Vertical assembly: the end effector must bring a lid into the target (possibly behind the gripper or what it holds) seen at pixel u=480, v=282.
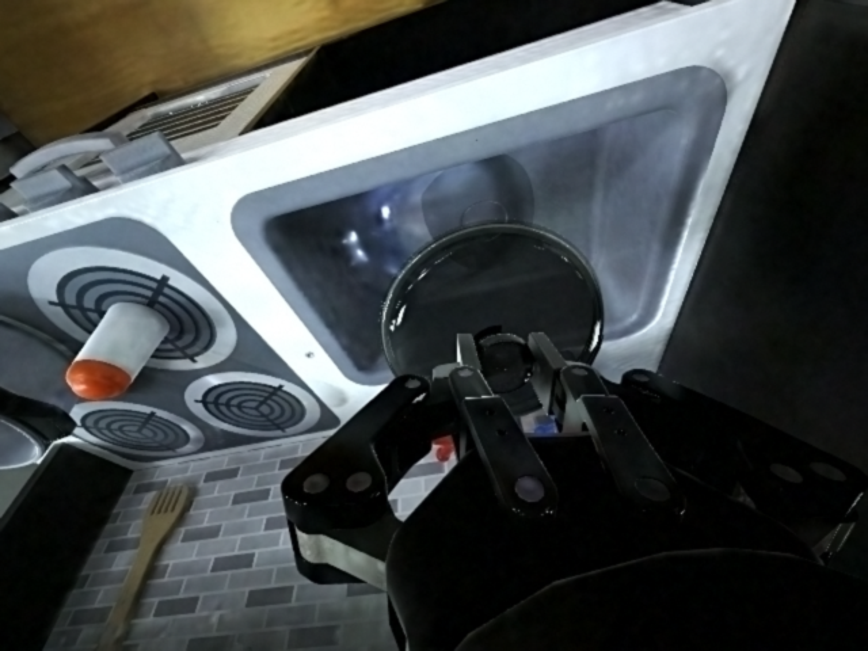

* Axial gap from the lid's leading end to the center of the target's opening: 5.08 cm

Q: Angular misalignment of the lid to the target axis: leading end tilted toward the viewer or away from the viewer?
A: Away

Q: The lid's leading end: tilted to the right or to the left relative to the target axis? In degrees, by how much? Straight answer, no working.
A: Left, 3 degrees

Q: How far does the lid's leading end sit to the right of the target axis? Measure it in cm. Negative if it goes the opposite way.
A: -0.07
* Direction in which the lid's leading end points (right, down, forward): [-0.03, -0.49, 0.87]

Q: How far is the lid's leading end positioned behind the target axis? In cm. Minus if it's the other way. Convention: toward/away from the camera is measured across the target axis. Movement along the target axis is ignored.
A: -0.98
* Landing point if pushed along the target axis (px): (476, 271)
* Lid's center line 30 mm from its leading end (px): (500, 362)
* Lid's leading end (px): (489, 330)
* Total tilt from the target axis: 18 degrees
